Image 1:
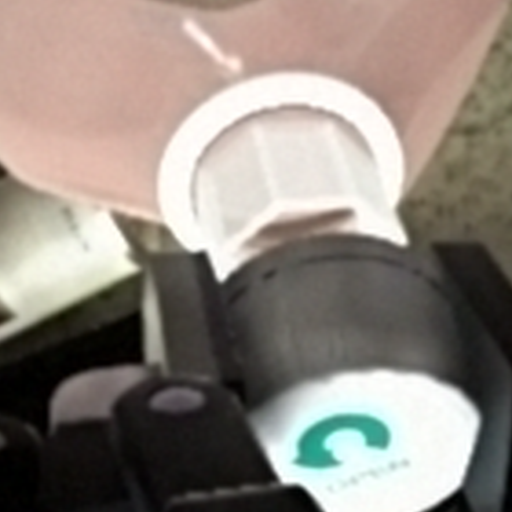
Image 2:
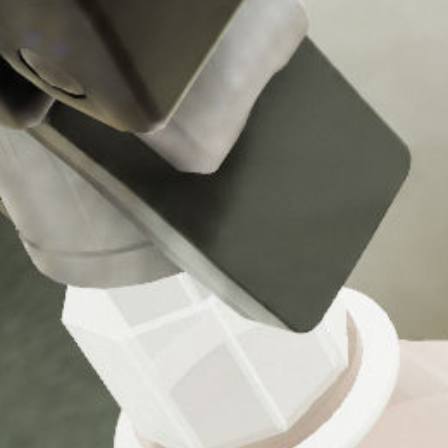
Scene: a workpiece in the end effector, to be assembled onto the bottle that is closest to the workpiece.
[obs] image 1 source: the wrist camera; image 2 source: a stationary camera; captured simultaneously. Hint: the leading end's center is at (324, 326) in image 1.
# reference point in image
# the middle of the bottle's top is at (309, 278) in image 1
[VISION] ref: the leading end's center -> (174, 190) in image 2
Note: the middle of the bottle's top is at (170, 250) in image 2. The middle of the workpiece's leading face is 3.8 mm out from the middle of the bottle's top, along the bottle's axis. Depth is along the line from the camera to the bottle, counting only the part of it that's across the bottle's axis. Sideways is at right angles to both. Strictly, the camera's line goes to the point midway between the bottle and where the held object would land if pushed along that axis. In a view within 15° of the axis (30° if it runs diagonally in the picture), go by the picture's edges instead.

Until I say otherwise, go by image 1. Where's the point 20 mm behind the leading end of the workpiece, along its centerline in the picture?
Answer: (349, 454)

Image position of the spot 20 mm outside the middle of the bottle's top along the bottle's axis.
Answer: (343, 390)

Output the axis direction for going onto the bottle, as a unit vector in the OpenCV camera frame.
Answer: [-0.06, -0.57, 0.82]

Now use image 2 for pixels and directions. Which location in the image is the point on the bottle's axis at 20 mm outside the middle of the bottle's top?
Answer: (74, 96)

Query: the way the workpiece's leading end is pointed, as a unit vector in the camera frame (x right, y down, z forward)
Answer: [0.29, 0.81, 0.51]

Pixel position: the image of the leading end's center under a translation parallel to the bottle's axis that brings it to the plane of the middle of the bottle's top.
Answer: (191, 218)

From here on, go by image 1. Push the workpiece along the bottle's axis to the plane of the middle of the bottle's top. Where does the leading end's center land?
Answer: (318, 306)

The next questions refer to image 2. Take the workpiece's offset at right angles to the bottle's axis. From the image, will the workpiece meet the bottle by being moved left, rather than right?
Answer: Yes

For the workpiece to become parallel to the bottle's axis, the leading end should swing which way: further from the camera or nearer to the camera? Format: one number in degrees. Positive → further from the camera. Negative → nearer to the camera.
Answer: 0

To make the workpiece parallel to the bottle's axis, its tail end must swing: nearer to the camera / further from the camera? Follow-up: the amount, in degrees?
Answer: 0 degrees

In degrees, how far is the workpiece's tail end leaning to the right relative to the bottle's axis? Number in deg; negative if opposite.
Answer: +6

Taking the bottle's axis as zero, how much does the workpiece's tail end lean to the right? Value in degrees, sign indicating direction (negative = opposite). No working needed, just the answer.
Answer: +6

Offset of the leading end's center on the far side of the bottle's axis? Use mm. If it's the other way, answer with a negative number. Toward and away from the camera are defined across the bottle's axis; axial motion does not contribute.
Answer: +3.2
